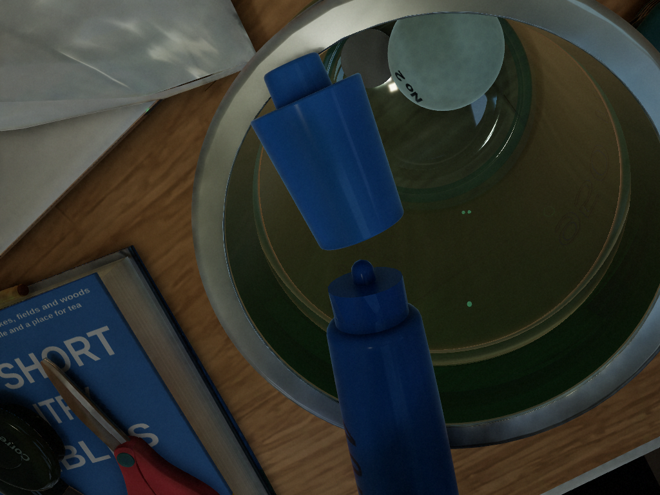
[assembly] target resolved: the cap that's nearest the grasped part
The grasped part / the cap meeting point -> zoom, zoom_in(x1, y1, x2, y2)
zoom_in(190, 145, 540, 495)
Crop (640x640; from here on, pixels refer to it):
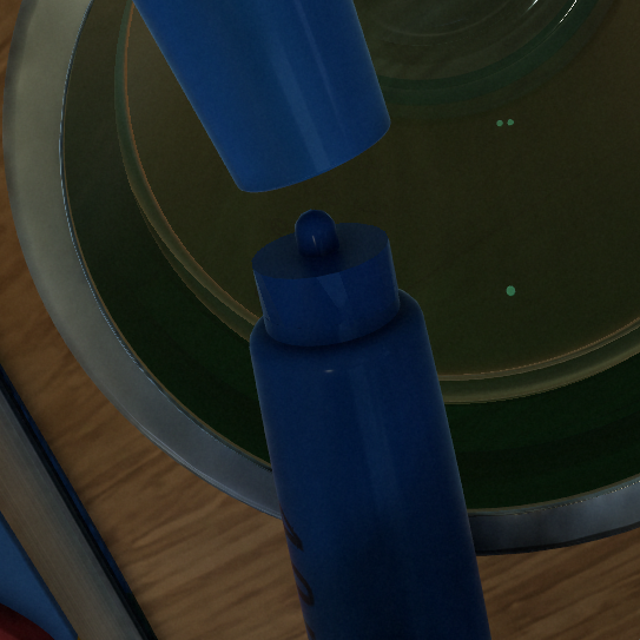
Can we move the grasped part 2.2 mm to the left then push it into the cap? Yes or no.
No. That move goes the wrong way. Tilt the grasped part's back end 11 degrees to the right and 2 degrees nearer to the camera, pivoting on its leading end. Move the grasped part 2.2 mm to the right. Then push it straight in.
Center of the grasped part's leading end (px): x=311, y=210
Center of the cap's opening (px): x=314, y=154
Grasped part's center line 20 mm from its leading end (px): x=352, y=409
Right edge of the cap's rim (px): x=383, y=124
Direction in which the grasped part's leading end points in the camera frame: [-0.21, -0.93, -0.29]
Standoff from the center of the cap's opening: 4.6 mm
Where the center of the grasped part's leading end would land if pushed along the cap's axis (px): x=290, y=163
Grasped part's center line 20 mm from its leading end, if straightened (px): x=395, y=400
